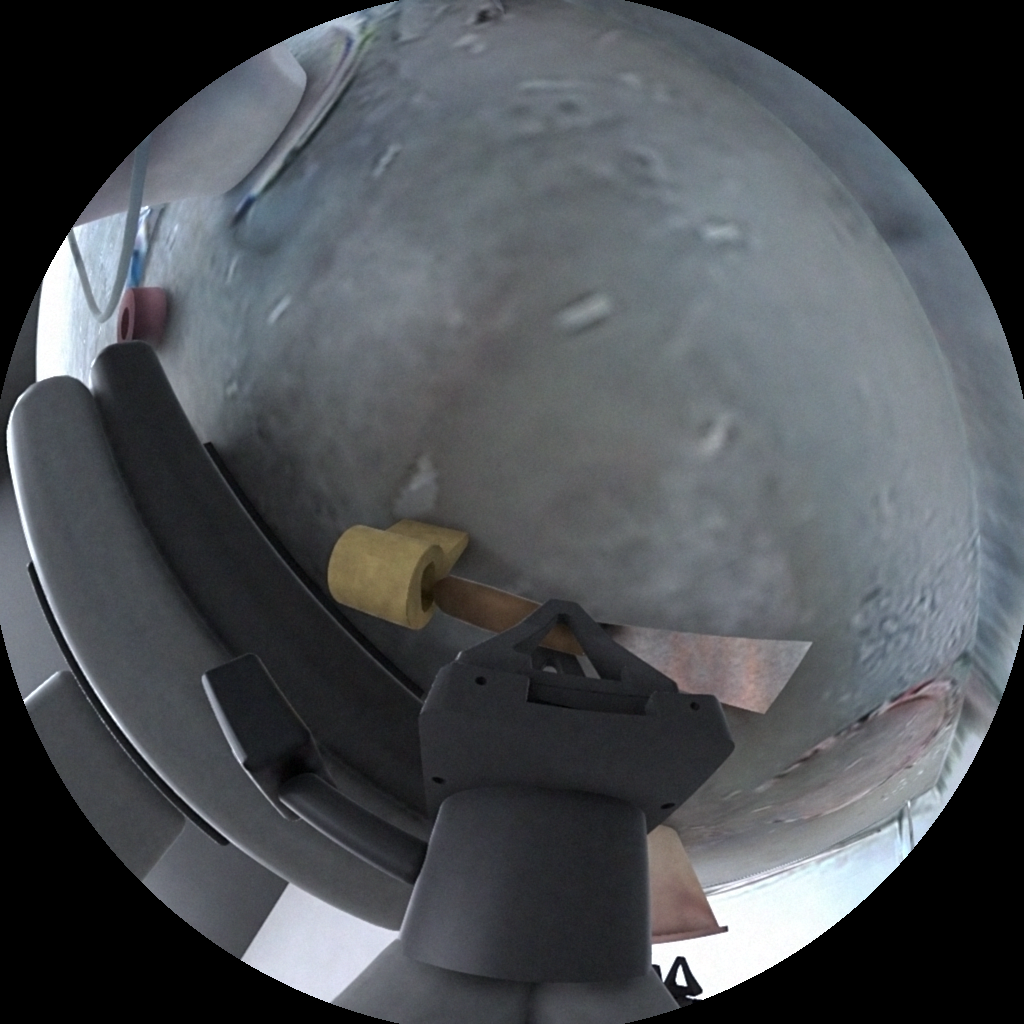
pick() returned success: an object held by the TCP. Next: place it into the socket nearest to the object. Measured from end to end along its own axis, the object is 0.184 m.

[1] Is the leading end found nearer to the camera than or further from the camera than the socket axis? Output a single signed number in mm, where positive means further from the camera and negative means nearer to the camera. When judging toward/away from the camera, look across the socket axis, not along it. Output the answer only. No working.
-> 12.2
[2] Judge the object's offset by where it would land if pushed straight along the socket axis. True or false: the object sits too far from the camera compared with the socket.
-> True
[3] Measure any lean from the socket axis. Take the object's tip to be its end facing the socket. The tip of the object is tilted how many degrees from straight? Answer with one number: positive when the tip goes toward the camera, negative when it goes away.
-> -6°
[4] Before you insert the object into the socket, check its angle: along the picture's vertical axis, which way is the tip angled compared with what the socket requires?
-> Up
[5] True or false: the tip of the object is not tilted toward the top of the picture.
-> False
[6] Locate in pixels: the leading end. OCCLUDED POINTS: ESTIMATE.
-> [437, 591]
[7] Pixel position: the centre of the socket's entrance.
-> [428, 587]
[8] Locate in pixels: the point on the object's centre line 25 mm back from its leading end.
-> [481, 606]
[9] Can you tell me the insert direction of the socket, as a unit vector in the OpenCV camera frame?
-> [-0.96, -0.19, 0.19]
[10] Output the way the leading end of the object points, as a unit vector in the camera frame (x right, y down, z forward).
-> [-0.93, -0.22, 0.31]
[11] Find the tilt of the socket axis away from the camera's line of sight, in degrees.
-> 69
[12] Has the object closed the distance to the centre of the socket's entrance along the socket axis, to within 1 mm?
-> yes
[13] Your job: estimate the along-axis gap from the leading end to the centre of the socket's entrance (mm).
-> 0.8
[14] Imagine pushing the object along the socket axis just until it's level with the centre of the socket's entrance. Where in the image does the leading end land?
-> [436, 591]
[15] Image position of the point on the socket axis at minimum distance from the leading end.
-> [429, 588]
